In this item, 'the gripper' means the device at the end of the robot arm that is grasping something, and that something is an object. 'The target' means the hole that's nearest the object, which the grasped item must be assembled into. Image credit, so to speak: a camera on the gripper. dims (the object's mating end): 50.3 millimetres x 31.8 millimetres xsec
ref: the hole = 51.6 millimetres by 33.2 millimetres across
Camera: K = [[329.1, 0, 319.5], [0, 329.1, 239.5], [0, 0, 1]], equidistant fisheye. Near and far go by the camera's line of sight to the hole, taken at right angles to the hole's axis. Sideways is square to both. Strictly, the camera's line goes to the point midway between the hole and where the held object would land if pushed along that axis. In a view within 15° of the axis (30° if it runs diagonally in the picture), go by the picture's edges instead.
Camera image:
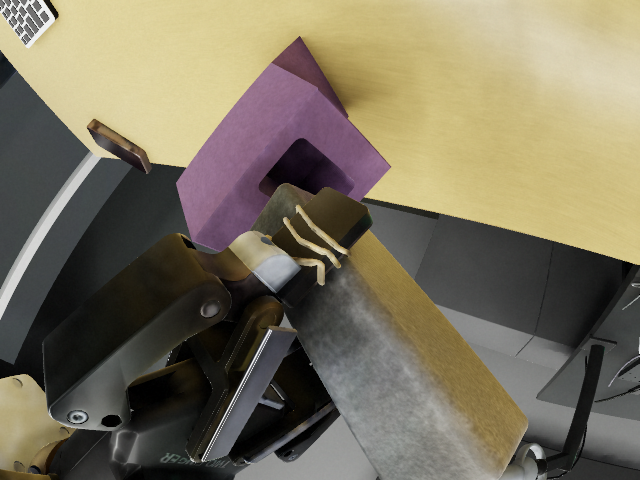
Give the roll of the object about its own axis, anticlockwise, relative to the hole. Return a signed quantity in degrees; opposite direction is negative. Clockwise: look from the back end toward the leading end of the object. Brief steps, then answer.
Across its leading end, its midline runs from (285, 246) to (320, 197)
Matched to the hole, that would run from (282, 245) to (323, 199)
So it's rolled about 8° anticlockwise
Answer: 8
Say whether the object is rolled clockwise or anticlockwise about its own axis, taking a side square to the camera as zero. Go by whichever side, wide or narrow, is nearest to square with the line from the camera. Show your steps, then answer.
Across its leading end, its midline runs from (285, 246) to (320, 197)
Square to the camera, that would run from (276, 241) to (327, 204)
So it's rolled about 26° anticlockwise
Answer: anticlockwise
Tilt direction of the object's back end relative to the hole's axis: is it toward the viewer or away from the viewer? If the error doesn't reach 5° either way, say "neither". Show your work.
If it were straight, the object would be seen about 46° from end-on
It's seen about 46° from end-on
Its back end leans 46 - 46 = 0°
Answer: neither
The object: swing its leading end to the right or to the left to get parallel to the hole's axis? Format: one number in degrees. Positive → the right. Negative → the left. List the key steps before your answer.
Leading end at (302, 222)
50 mm back along its center line: (357, 301)
If it were straight, that would be at (359, 300)
The difference has a component of 1.8 px to the left
At about 2.66 px/mm, that's 1.8 / 2.66 = 0.7 mm
Its back end leans asin(0.7 / 50) = 1° that way, so its leading end points to the right
Answer: -1
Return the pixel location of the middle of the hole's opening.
(310, 185)
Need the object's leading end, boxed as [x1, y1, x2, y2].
[244, 179, 352, 255]
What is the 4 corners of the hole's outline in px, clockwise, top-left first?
(300, 134), (357, 183), (319, 226), (254, 188)
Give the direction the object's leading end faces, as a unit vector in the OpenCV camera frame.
[-0.45, -0.62, 0.64]
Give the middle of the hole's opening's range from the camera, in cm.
17.0 cm
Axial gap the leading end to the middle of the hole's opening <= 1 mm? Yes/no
no
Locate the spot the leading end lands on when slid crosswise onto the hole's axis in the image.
(329, 206)
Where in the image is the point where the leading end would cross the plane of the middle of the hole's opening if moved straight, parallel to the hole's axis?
(285, 199)
